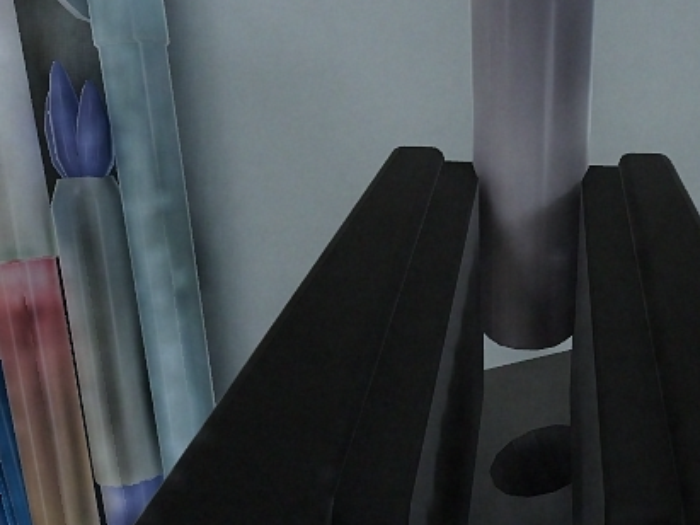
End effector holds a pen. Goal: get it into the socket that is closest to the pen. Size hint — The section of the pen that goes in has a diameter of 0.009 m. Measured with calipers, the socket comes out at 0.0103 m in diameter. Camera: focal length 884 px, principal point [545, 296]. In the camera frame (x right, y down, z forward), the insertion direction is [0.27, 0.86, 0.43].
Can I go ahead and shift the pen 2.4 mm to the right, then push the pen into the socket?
Not yet. That move goes the wrong way. Tilt the pen's rear end 17° to the left, pivoting on its leading end. Move the pen 2.4 mm to the left. Then push it straight in.
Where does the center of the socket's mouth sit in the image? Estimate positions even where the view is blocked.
[543, 459]
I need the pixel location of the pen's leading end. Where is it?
[528, 330]
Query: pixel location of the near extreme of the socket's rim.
[553, 492]
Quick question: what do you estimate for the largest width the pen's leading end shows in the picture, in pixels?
103 px
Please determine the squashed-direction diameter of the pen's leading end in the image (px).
47 px
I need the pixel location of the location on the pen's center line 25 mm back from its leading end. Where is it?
[532, 22]
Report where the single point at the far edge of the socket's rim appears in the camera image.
[533, 429]
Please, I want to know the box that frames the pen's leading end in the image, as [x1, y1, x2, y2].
[476, 308, 580, 355]
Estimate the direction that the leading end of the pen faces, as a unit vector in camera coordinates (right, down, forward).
[-0.02, 0.91, 0.42]
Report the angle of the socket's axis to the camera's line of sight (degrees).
55°
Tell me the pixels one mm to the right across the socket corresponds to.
11.0
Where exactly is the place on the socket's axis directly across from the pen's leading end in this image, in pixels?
[501, 336]
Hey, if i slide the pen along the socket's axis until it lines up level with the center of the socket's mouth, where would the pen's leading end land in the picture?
[568, 453]
